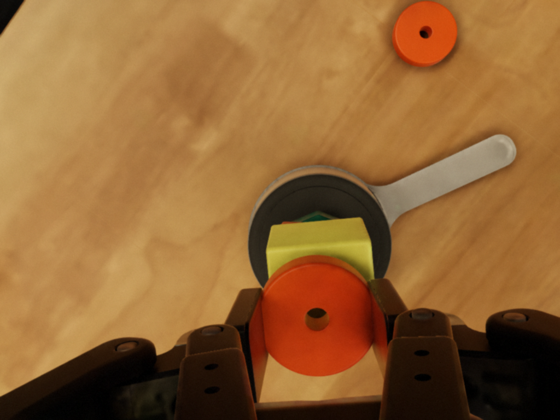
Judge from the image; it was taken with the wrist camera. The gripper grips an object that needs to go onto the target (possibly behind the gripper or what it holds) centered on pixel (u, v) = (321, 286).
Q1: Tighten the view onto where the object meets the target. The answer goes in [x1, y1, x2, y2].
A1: [180, 160, 440, 420]
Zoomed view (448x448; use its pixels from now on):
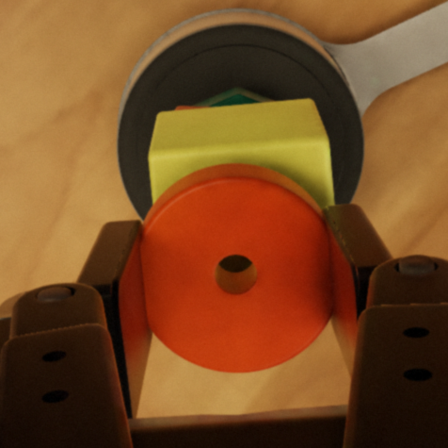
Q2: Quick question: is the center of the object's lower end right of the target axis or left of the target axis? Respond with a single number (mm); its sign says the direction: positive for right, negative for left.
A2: -1.7
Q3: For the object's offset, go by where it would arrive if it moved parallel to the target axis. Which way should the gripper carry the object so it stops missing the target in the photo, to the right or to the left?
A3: It should carry it to the right.
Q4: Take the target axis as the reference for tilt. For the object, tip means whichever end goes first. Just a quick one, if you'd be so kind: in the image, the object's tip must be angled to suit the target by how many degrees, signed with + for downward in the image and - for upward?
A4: +8.1°
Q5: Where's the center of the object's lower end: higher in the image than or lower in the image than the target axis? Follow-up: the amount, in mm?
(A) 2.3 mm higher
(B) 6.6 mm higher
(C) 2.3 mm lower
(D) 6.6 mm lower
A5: D
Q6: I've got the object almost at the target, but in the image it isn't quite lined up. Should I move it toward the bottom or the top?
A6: top
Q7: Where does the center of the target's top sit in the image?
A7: [244, 218]
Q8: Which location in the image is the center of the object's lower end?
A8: [235, 256]
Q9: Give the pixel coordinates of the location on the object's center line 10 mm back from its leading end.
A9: [236, 278]
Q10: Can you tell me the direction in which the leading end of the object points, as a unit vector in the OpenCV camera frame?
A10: [0.05, -0.19, 0.98]
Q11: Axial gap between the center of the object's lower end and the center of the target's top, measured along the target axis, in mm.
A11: Unclear from nearly end-on: about 0 to 13 mm. A side view would settle it.
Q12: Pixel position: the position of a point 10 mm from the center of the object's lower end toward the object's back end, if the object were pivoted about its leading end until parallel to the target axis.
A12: [235, 270]
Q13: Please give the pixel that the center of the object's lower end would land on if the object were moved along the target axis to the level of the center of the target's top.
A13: [235, 252]
